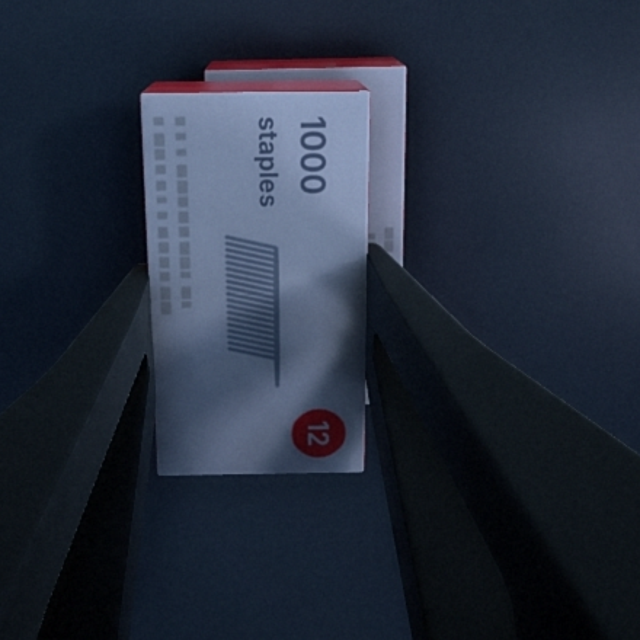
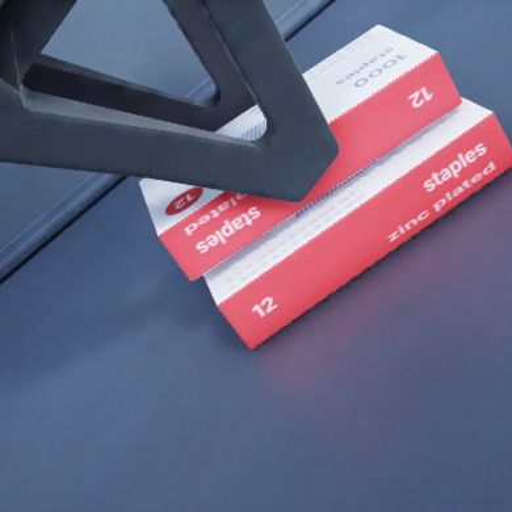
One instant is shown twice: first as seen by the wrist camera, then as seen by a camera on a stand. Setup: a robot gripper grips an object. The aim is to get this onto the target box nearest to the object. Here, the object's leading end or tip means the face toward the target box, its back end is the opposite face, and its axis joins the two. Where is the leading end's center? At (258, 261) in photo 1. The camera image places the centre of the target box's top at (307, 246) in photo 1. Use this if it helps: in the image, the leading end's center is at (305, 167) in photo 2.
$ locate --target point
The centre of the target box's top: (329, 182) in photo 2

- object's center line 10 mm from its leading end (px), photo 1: (258, 286)
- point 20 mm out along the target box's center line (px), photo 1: (313, 297)
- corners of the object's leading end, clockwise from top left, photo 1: (152, 81), (358, 79), (354, 424), (167, 427)
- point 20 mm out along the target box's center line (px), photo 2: (281, 106)
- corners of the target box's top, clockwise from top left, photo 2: (186, 244), (426, 78), (495, 110), (213, 305)
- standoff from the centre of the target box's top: 2.4 mm
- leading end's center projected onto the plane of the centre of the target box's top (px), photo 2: (311, 176)
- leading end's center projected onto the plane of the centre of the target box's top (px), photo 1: (258, 256)
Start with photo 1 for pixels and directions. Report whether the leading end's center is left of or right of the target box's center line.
left
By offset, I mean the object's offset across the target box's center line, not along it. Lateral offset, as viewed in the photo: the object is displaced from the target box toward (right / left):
Left
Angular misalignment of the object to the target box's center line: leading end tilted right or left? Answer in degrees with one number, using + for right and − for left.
-1.4
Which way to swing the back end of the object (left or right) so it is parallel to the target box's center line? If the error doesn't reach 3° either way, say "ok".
ok
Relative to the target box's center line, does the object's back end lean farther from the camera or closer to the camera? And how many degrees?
closer, 1.0°
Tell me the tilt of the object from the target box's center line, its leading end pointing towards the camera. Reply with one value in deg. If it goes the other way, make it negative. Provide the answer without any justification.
-1.0
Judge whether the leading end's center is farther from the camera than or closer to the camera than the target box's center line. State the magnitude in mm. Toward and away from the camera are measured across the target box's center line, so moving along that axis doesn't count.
farther, 1.8 mm
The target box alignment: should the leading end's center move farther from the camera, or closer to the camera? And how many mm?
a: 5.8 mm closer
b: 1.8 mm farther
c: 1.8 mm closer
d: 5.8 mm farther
c
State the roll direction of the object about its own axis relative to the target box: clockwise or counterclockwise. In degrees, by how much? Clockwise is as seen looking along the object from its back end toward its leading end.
clockwise, 0.7°
